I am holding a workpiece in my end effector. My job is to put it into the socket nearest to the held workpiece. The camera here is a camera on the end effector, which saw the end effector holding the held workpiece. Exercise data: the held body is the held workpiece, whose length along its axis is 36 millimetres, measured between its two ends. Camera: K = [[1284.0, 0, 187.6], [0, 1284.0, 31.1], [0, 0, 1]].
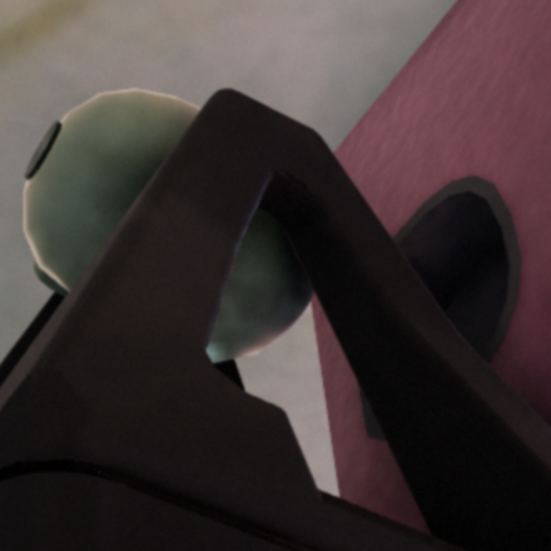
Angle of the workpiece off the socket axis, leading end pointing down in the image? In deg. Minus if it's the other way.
+4
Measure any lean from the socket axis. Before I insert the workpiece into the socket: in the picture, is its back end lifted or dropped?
Lifted
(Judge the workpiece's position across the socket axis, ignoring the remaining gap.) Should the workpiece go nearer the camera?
Yes
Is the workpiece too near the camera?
No
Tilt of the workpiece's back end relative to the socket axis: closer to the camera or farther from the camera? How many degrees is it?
farther, 6°
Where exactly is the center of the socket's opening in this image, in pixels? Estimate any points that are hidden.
(428, 305)
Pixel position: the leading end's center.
(301, 296)
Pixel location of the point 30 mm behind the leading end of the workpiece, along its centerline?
(86, 174)
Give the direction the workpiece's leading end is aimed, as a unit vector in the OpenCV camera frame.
[0.85, 0.51, 0.16]
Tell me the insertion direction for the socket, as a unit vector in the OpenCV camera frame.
[0.85, 0.44, 0.28]
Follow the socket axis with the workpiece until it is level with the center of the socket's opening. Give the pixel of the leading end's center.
(386, 335)
